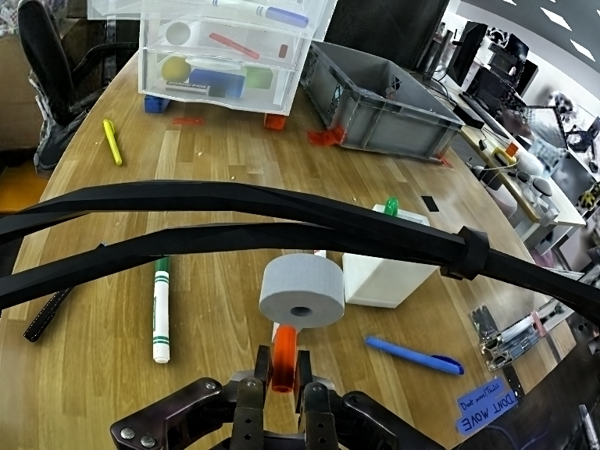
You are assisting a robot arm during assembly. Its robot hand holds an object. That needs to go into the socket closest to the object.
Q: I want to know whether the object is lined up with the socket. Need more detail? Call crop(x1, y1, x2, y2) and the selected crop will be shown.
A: crop(230, 270, 360, 400)
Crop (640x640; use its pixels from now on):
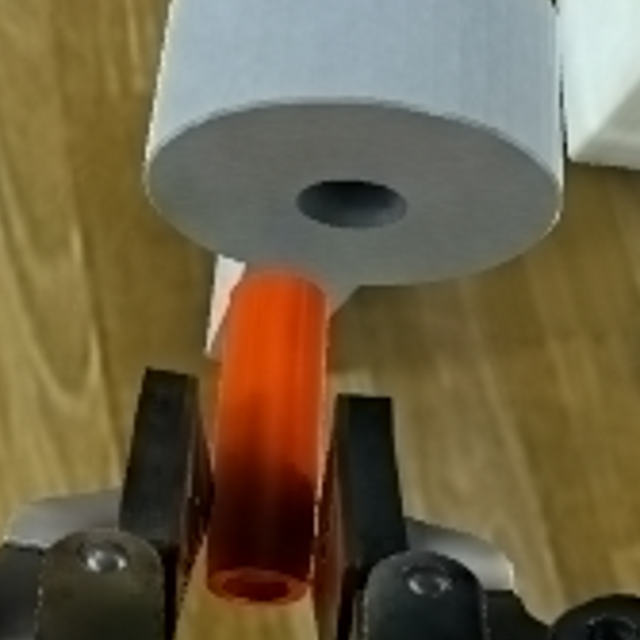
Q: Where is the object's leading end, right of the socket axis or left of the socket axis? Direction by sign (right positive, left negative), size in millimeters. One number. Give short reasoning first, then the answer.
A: Leading end at [278, 299], socket at [351, 205]
Gap along the axis ≈ 16.3 mm
Pushed straight in, it lands at [288, 201]
Its miss has a component of 63.5 px left
Scale that way ≈ 6.62 px/mm
Offset = 63.5 / 6.62 = 9.6 mm
=> -9.6
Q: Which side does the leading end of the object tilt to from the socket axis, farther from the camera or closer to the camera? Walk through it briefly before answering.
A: If it were straight, the object would be seen about 68° from end-on
It's seen about 56° from end-on
Its back end leans 68 - 56 = 12° closer to the camera, so its leading end points farther from the camera
=> Farther
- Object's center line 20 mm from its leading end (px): [269, 417]
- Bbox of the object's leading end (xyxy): [229, 271, 328, 326]
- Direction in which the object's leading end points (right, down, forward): [0.03, -0.57, 0.82]
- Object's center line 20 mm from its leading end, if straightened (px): [266, 428]
